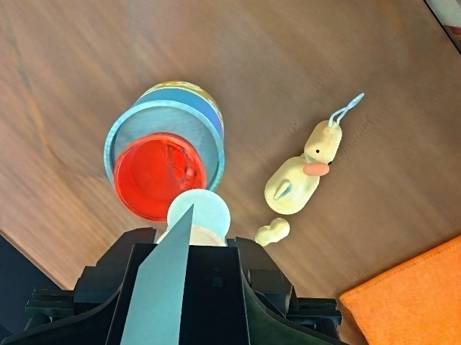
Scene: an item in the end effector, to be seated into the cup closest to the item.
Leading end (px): (198, 218)
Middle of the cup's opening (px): (159, 180)
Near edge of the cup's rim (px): (168, 141)
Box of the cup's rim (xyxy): [117, 140, 201, 218]
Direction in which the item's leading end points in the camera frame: [0.00, -0.24, 0.97]
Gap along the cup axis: 25.8 mm
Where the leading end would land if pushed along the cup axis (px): (201, 198)

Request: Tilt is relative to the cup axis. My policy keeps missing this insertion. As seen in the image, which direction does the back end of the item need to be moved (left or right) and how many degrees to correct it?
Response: Right, 2 degrees

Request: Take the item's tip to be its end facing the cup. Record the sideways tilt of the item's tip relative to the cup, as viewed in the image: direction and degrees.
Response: Right, 2°

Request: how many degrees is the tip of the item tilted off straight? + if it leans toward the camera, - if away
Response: -4°

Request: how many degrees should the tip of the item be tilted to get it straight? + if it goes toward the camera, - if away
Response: +4°

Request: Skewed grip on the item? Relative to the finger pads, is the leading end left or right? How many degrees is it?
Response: Right, 3 degrees

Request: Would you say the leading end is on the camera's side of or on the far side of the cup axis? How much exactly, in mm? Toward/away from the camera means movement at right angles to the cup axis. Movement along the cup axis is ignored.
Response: Far side, 4.2 mm
